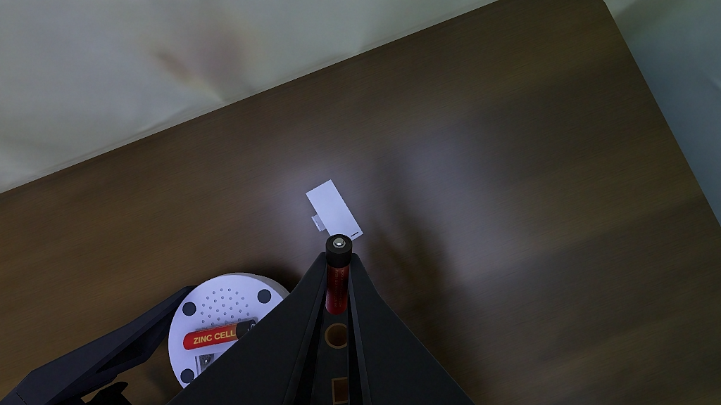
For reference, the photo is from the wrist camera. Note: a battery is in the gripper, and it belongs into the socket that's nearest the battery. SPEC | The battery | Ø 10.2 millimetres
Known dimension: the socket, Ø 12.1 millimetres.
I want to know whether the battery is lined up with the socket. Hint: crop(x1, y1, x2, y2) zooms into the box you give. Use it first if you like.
crop(250, 230, 410, 390)
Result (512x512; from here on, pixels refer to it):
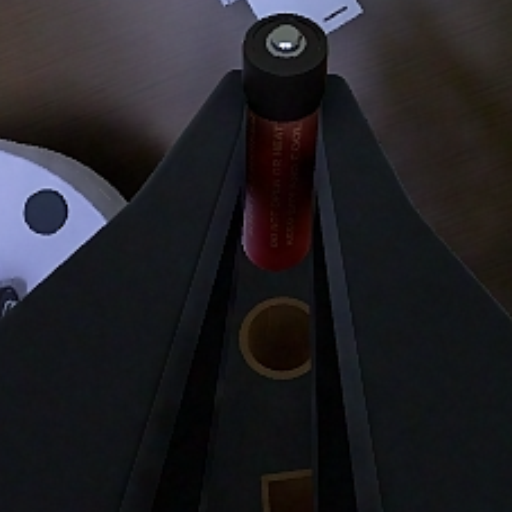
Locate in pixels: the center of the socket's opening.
(282, 336)
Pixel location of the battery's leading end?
(276, 240)
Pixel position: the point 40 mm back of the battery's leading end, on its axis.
(285, 60)
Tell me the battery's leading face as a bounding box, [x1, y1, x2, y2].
[242, 210, 310, 273]
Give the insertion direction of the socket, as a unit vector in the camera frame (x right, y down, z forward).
[-0.09, 0.87, 0.49]
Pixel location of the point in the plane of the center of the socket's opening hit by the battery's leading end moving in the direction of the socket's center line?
(269, 352)
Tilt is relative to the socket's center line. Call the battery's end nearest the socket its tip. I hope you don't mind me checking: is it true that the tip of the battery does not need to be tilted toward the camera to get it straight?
No
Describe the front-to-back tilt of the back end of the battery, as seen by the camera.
Leaning toward the camera
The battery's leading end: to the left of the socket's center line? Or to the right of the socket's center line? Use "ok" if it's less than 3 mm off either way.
ok
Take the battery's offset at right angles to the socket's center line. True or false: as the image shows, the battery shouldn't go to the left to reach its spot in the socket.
True
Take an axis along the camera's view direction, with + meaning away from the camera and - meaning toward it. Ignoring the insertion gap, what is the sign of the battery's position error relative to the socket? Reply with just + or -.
-
